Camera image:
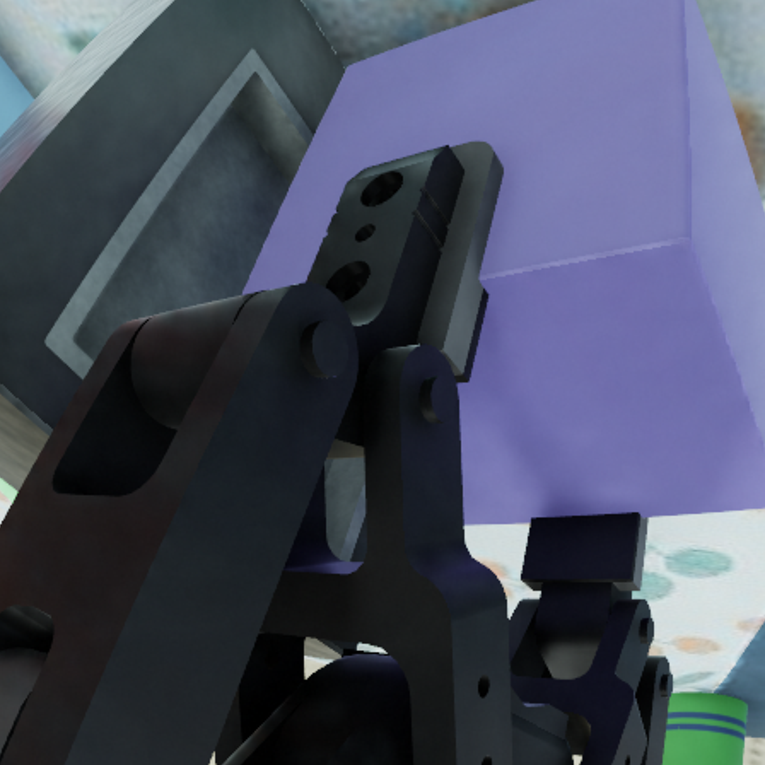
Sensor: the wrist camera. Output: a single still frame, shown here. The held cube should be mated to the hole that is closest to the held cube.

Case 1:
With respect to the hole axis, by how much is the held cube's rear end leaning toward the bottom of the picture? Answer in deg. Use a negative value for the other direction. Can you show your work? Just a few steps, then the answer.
Leading end at (393, 297)
50 mm back along its center line: (628, 253)
If it were straight, that would be at (628, 256)
The difference has a component of 3.1 px toward the top of the picture
At about 5.64 px/mm, that's 3.1 / 5.64 = 0.5 mm
Its rear end leans asin(0.5 / 50) = 1° that way, so its leading end points toward the bottom of the picture
=> -1

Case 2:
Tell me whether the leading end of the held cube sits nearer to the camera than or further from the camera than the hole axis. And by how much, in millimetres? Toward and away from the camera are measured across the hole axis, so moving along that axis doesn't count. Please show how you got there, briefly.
Leading end at (393, 297), hole at (289, 320)
Gap along the axis ≈ 11.1 mm
Pushed straight in, it lands at (349, 305)
Its miss has a component of 62.2 px further from the camera
Scale that way ≈ 3.04 px/mm
Offset = 62.2 / 3.04 = 20.5 mm
=> Further, 20.5 mm

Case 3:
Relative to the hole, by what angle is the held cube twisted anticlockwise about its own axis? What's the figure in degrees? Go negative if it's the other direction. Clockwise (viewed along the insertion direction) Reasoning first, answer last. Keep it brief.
Across its leading end, its midline runs from (349, 445) to (428, 182)
Matched to the hole, that would run from (342, 438) to (433, 189)
So it's rolled about 4° anticlockwise
=> 4

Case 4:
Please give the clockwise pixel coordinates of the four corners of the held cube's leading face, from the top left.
(347, 65), (494, 279), (441, 527), (225, 328)

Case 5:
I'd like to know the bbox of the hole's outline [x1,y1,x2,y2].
[71, 70, 423, 573]

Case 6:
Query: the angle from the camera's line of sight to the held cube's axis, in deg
58°

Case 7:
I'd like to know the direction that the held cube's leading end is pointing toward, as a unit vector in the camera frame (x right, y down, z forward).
[-0.86, 0.14, 0.48]

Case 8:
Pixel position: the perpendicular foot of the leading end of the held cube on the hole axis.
(334, 312)
